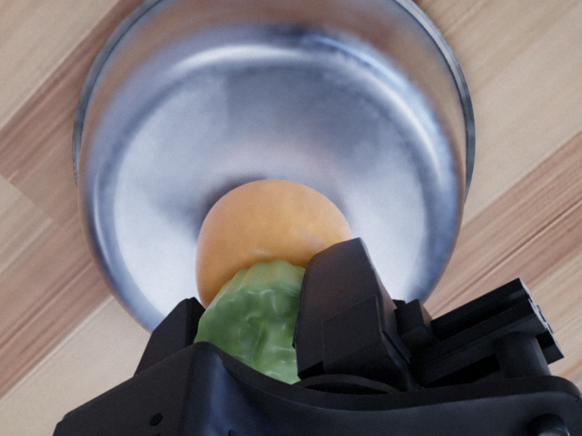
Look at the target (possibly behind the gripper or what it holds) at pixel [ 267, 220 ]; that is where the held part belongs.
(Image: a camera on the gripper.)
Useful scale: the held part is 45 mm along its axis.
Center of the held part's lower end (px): (275, 244)
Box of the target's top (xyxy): [95, 47, 443, 370]
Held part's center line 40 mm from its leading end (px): (274, 348)
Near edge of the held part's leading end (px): (279, 176)
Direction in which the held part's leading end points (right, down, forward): [0.05, -0.48, 0.88]
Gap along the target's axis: 4 mm
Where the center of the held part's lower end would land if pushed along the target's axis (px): (275, 238)
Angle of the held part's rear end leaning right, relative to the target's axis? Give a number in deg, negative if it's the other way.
1
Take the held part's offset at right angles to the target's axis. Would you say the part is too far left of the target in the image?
No
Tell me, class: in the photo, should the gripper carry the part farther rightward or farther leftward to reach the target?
It should carry it farther leftward.
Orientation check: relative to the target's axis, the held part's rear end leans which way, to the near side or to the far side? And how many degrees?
Far side, 8 degrees
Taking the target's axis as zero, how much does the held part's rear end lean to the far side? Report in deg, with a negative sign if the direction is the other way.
8
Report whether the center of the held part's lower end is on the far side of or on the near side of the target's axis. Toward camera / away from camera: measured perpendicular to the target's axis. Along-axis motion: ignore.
Far side
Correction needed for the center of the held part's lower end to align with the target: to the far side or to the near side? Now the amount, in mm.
Near side, 5 mm
